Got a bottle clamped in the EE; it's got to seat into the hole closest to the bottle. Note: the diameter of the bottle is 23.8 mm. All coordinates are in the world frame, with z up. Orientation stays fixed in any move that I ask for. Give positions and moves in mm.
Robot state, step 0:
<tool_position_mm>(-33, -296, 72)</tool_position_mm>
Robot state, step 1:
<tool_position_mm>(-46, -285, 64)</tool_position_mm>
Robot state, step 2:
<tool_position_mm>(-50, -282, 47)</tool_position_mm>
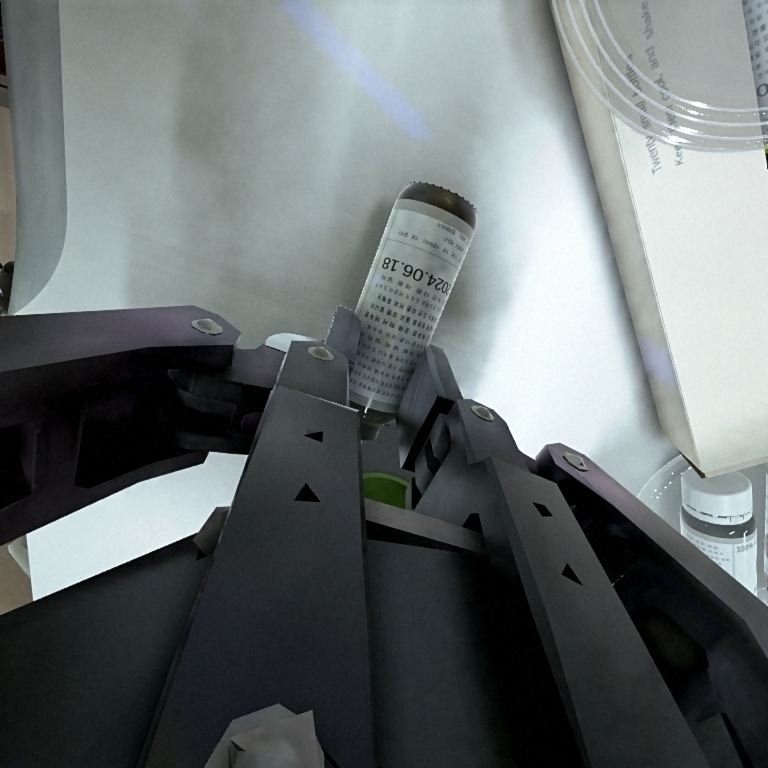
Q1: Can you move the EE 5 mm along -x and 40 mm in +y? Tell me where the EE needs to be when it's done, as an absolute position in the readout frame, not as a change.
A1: (-55, -242, 47)
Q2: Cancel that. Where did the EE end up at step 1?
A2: (-46, -285, 64)
